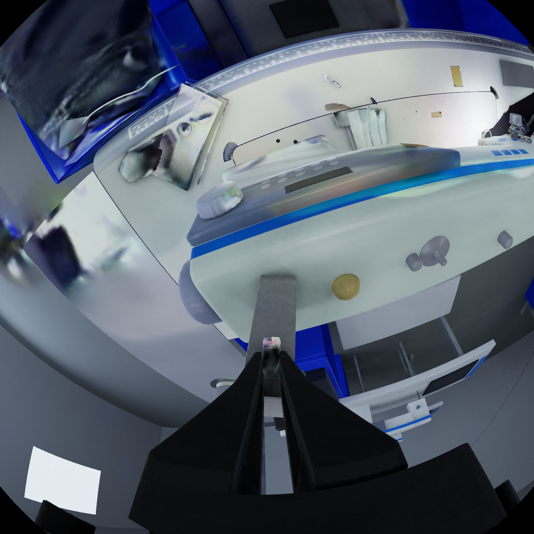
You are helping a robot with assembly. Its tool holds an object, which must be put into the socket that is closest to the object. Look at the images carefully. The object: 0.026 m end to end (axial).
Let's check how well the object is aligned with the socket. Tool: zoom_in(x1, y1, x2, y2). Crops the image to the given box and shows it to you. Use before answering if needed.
zoom_in(210, 310, 310, 410)
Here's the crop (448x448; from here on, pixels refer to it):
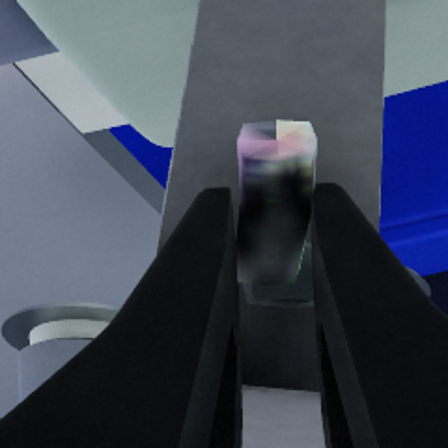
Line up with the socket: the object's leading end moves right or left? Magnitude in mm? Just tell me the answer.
right, 3.3 mm
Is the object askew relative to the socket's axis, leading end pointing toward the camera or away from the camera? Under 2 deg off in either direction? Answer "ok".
toward
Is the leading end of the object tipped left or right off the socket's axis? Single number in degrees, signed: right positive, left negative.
1
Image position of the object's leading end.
(266,268)
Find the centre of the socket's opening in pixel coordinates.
(294,274)
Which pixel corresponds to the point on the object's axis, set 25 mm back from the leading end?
(276,145)
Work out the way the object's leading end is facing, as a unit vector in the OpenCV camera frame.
[-0.03, 0.80, 0.60]
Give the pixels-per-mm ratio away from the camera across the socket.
7.7
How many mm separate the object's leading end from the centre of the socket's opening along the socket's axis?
0.9 mm
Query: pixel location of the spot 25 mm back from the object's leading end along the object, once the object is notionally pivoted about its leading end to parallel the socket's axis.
(277,157)
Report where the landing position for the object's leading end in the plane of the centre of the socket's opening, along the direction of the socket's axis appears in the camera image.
(266,271)
